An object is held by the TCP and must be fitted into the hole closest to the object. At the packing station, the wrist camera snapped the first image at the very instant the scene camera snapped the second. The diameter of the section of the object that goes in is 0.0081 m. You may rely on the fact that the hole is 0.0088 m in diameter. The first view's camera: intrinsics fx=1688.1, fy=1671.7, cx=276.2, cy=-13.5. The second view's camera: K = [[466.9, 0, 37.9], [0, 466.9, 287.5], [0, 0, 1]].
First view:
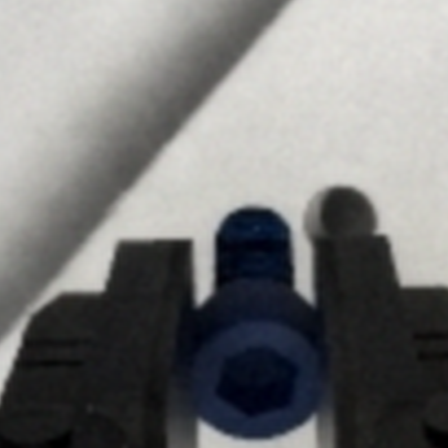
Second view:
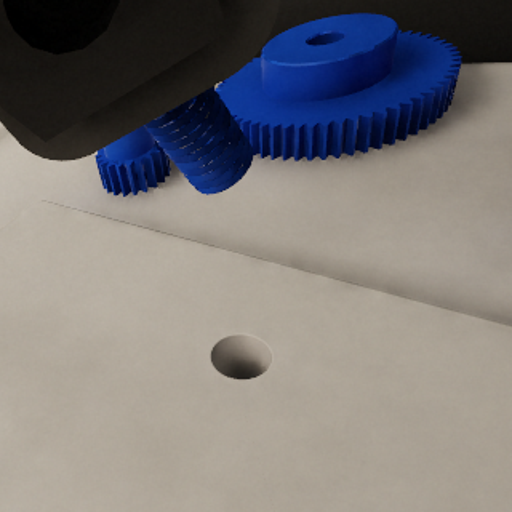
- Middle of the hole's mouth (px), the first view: (339, 221)
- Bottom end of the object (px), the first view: (253, 239)
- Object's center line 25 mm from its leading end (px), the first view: (255, 364)
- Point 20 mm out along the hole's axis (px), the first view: (313, 233)
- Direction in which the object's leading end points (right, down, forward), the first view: [-0.02, -0.32, 0.95]
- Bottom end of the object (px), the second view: (221, 167)
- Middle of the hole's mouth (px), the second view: (240, 355)
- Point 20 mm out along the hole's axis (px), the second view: (232, 264)
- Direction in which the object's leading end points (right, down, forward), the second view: [0.67, 0.44, 0.59]
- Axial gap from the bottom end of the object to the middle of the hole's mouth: 32.8 mm
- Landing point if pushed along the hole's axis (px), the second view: (236, 335)
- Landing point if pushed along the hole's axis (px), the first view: (304, 218)

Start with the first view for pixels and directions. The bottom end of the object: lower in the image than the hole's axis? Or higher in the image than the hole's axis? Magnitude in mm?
Higher, 0.3 mm

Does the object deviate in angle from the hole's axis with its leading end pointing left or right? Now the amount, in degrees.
Left, 11°

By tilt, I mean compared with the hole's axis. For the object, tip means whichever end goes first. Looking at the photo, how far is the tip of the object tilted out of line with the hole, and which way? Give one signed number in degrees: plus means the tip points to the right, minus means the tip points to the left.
-11°

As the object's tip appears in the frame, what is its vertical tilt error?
Tip tilted up

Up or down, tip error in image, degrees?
Up 22°

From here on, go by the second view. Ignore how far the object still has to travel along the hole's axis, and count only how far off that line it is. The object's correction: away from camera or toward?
Toward the camera.
